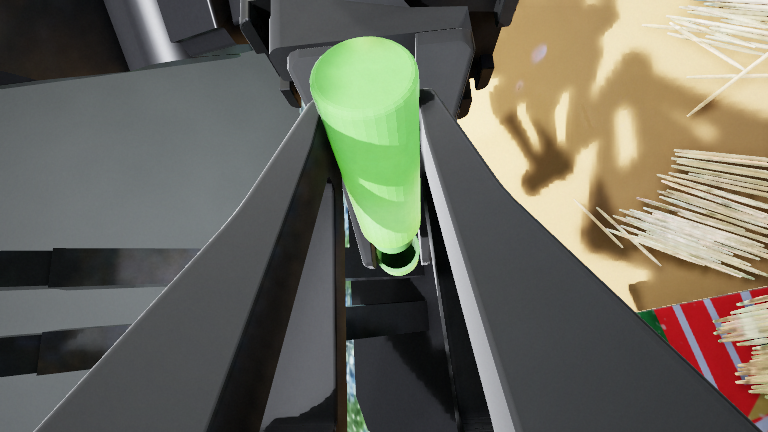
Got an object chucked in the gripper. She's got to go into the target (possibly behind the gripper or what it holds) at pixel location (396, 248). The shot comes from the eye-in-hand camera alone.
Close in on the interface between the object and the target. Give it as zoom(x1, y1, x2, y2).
zoom(310, 130, 490, 310)
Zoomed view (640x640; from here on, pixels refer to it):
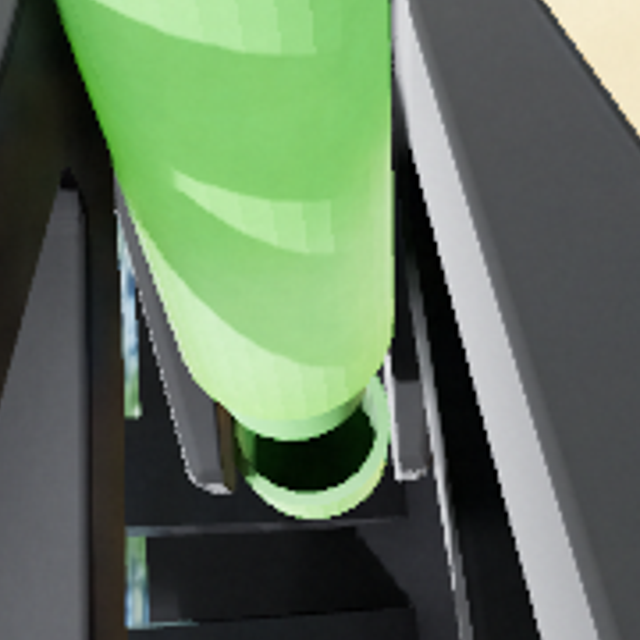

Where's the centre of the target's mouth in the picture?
(306, 422)

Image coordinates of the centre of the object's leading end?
(292, 366)

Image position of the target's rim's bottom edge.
(307, 494)

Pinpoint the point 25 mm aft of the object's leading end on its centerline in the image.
(268, 237)

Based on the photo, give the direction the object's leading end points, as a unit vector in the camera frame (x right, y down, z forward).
[0.09, 0.44, 0.89]

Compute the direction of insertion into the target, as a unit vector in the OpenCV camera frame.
[0.07, 0.22, 0.97]

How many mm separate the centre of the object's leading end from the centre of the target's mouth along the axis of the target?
Unclear when looking along the axis: about 17 to 33 mm. A side view would settle it.

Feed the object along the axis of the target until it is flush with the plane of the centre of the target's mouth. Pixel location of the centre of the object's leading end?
(303, 406)

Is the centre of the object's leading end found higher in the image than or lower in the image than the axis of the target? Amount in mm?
1.8 mm higher

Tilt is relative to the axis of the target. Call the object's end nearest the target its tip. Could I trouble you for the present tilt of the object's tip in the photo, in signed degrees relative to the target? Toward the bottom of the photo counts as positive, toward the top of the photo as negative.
+14°

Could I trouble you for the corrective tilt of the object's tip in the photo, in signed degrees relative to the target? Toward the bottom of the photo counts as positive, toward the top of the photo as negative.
-14°
